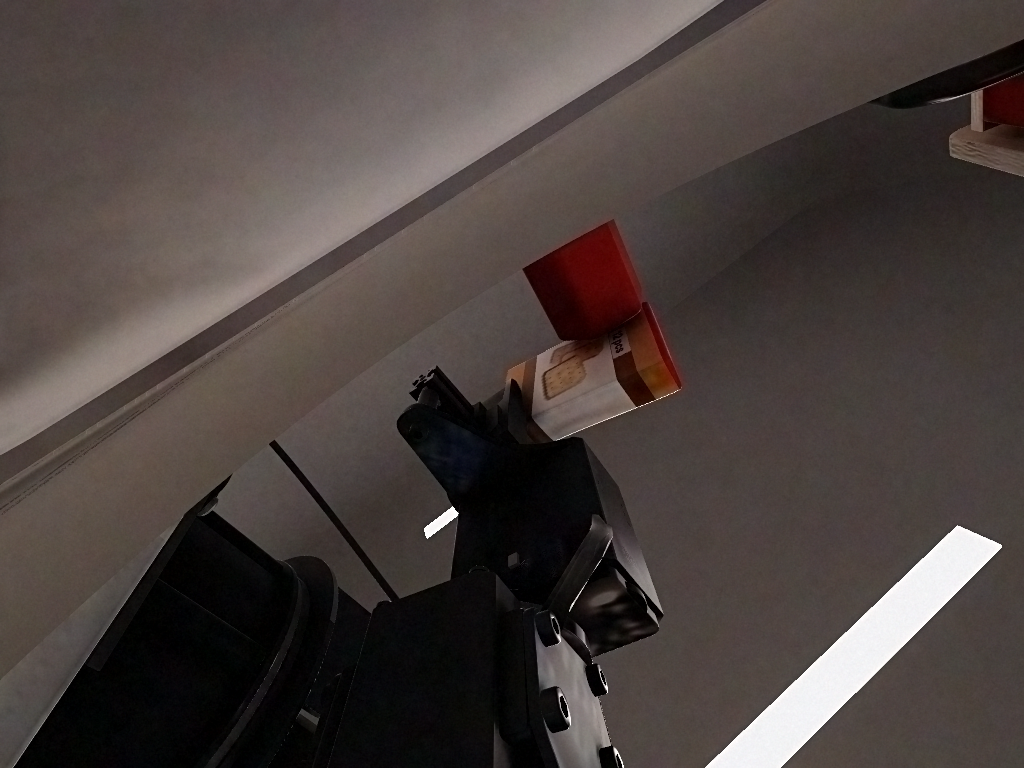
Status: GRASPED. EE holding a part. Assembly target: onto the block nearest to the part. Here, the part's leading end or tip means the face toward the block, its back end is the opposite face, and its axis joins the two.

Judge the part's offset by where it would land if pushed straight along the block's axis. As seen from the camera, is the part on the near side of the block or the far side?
near
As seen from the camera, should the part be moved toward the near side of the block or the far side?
far
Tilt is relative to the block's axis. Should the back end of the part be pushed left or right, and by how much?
Left, 5.3°
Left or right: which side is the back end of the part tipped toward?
Right
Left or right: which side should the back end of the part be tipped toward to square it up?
Left
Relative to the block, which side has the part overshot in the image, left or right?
Left
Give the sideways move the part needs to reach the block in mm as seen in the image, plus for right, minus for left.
+21 mm
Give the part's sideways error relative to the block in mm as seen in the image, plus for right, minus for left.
-21 mm
